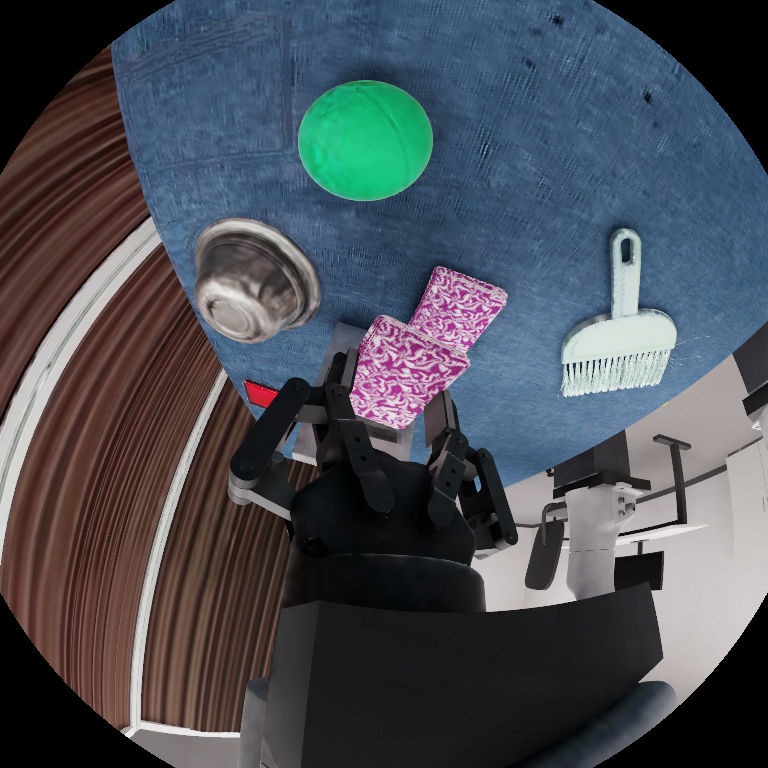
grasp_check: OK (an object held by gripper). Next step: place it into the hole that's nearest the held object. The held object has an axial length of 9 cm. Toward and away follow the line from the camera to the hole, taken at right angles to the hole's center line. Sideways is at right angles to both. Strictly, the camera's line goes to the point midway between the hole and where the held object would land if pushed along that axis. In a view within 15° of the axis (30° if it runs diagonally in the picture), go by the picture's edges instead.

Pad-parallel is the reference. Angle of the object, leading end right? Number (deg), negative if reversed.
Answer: -0.5

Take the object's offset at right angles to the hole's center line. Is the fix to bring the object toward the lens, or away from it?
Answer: Toward the lens, 5 mm.

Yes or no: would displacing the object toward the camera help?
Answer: Yes

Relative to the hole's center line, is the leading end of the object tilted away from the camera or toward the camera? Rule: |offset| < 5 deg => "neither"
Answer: Toward

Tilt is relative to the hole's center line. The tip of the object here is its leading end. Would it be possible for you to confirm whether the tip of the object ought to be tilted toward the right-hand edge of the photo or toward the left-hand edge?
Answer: It ought to be tilted toward the right-hand edge.

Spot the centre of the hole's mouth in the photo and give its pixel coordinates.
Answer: (359, 428)

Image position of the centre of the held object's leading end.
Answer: (364, 415)

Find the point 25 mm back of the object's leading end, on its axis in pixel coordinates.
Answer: (378, 398)

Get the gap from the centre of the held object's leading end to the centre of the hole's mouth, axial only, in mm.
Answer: 16

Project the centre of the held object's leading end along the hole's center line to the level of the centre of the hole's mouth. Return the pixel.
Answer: (360, 422)

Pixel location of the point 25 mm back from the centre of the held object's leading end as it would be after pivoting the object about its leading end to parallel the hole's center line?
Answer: (371, 401)
